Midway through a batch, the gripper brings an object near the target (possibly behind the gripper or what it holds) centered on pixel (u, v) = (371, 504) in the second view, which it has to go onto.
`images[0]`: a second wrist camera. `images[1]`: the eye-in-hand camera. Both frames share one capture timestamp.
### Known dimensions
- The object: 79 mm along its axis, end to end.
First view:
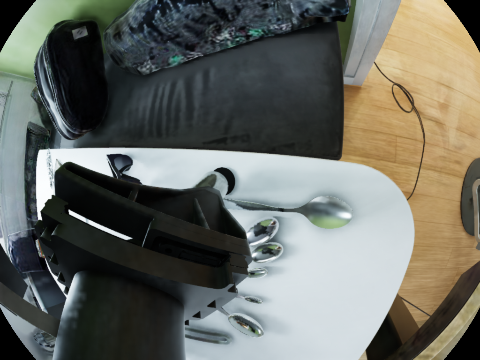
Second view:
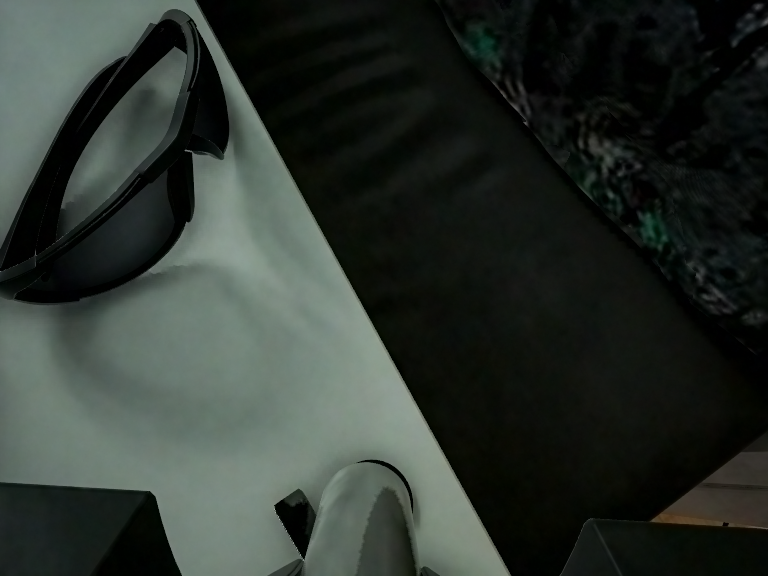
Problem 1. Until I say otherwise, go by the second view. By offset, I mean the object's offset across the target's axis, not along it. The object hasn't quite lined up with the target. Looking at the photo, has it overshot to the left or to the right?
It has overshot to the left.
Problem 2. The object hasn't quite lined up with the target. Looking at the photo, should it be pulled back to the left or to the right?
It should be pulled back to the right.
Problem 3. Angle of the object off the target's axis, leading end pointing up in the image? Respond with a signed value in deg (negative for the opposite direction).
18
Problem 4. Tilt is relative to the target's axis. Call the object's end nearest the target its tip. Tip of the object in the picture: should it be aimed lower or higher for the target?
lower
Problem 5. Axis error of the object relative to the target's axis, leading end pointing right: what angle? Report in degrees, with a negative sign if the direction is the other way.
11
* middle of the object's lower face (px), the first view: (214, 185)
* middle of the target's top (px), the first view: (221, 181)
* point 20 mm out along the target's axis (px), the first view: (213, 181)
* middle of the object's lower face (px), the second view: (365, 507)
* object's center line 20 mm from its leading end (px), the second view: (364, 533)
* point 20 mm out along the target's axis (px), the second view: (382, 509)
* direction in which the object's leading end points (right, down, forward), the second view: [-0.01, 0.01, 1.00]
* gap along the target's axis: 13.0 mm
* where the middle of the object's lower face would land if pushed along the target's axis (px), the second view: (359, 504)
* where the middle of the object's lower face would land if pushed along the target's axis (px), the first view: (219, 184)
